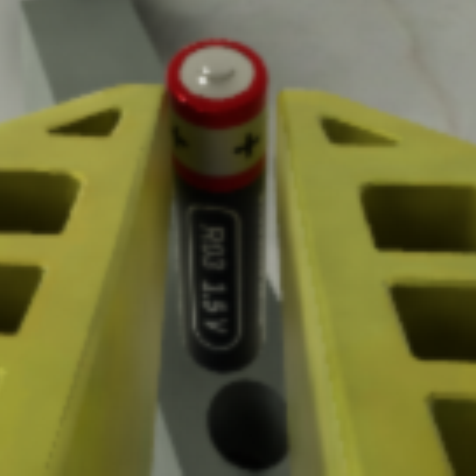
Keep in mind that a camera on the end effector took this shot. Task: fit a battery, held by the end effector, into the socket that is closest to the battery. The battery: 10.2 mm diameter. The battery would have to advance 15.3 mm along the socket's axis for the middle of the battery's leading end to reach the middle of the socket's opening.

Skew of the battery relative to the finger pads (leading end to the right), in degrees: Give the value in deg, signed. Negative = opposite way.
0

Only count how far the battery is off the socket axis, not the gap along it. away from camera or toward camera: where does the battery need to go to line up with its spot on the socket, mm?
toward camera, 1 mm

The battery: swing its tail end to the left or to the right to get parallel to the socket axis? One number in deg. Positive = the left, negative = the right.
-5

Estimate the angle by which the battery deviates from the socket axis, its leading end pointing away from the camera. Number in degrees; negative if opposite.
+1
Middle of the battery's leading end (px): (223, 335)
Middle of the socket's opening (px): (250, 423)
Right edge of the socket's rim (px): (294, 434)
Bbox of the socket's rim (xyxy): [207, 379, 294, 471]
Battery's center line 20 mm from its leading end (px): (220, 228)
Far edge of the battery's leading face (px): (229, 297)
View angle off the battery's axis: 32°
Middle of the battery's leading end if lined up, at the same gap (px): (262, 353)
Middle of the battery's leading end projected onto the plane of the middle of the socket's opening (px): (214, 405)
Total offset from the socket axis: 5 mm
